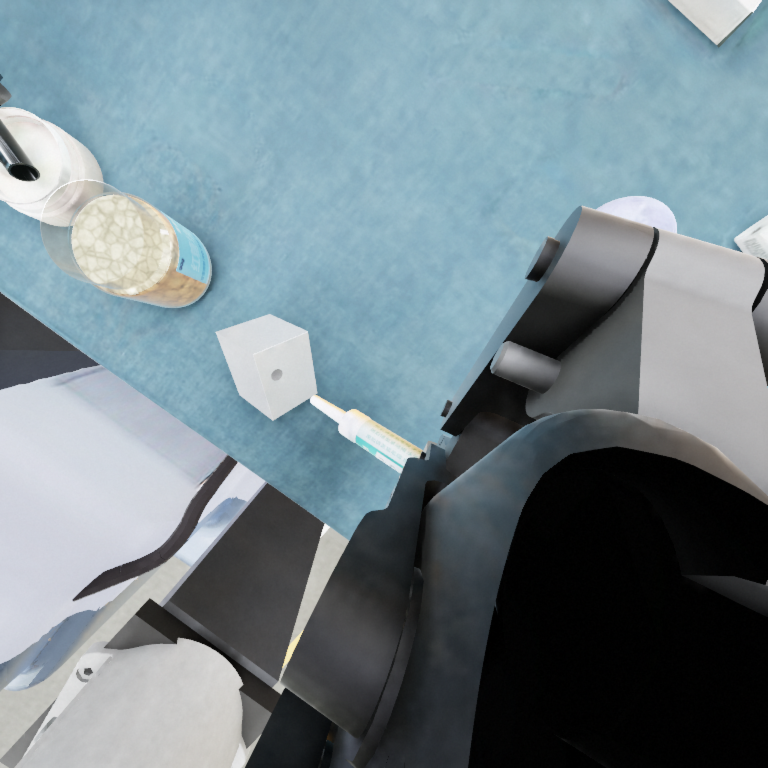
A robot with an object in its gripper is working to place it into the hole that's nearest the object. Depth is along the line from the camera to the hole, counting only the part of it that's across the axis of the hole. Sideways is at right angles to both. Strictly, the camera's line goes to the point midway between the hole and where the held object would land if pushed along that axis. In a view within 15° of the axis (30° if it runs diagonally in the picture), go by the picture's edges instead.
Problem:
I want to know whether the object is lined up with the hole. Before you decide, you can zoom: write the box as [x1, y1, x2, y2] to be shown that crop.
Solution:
[220, 350, 340, 470]
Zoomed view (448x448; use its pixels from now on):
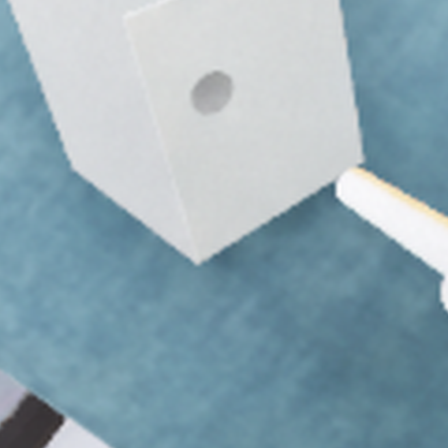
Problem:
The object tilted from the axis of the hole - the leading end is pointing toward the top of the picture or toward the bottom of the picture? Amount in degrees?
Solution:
0°
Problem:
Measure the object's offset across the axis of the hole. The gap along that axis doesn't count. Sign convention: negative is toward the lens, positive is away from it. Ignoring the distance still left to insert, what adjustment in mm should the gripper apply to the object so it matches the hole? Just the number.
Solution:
-6.3
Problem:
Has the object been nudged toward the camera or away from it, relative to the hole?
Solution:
Away from it
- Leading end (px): (350, 184)
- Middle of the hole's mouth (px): (212, 93)
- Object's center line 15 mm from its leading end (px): (411, 223)
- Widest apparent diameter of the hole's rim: 48 px
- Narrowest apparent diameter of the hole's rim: 37 px
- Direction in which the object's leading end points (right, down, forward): [-0.78, -0.39, 0.50]
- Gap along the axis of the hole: 31.9 mm
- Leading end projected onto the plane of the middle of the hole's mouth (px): (233, 111)
